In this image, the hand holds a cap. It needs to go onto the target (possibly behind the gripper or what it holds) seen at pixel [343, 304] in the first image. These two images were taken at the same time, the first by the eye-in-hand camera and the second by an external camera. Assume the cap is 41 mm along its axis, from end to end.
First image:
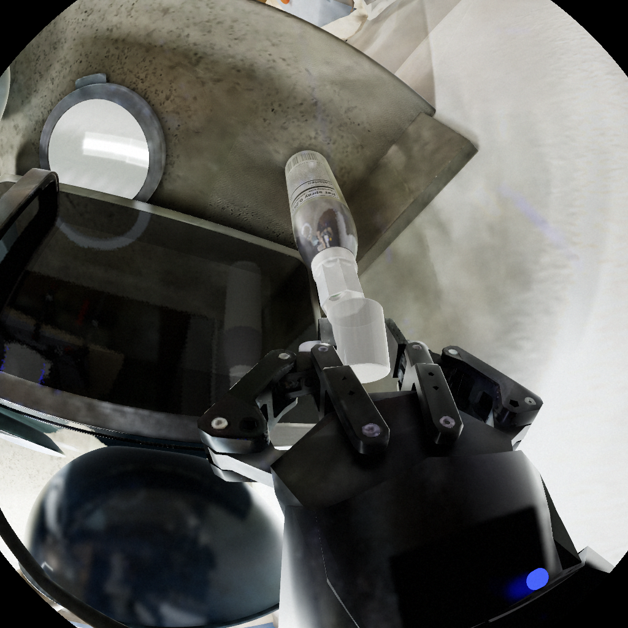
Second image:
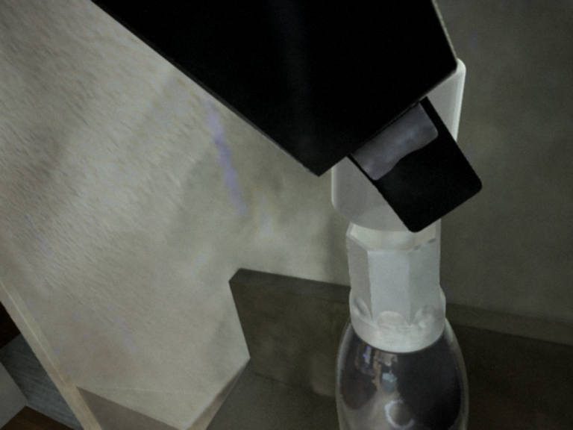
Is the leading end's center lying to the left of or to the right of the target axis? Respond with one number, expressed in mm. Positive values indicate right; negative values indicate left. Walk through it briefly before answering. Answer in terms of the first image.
Leading end at (354, 314), target at (343, 304)
Gap along the axis ≈ 7.8 mm
Pushed straight on, it lands at (352, 304)
Its miss has a component of 8.2 px right
Scale that way ≈ 1.54 px/mm
Offset = 8.2 / 1.54 = 5.3 mm
Final answer: 5.3
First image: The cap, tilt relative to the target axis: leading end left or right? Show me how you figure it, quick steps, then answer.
Leading end at (354, 314)
30 mm back along its center line: (359, 357)
If it were straight, that would be at (366, 356)
The difference has a component of 6.7 px left
At about 1.72 px/mm, that's 6.7 / 1.72 = 3.9 mm
Its back end leans asin(3.9 / 30) = 7° that way, so its leading end points right
Final answer: Right
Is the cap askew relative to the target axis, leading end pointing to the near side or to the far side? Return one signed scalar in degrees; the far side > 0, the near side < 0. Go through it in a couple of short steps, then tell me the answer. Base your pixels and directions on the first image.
Leading end at (354, 314)
30 mm back along its center line: (359, 357)
If it were straight, that would be at (366, 356)
The difference has a component of 0.5 px to the far side
At about 0.71 px/mm, that's 0.5 / 0.71 = 0.7 mm
Its back end leans asin(0.7 / 30) = 1° that way, so its leading end points to the near side
Final answer: -1
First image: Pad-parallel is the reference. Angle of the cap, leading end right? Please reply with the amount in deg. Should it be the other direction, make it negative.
0
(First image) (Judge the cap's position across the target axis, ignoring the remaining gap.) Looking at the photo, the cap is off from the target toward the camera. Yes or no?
No
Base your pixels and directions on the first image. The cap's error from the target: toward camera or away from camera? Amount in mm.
Away from camera, 2.1 mm.
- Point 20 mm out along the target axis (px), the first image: (350, 330)
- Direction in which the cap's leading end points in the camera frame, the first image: [-0.02, -0.84, 0.54]
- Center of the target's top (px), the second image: (392, 226)
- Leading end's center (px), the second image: (388, 196)
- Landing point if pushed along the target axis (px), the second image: (389, 218)
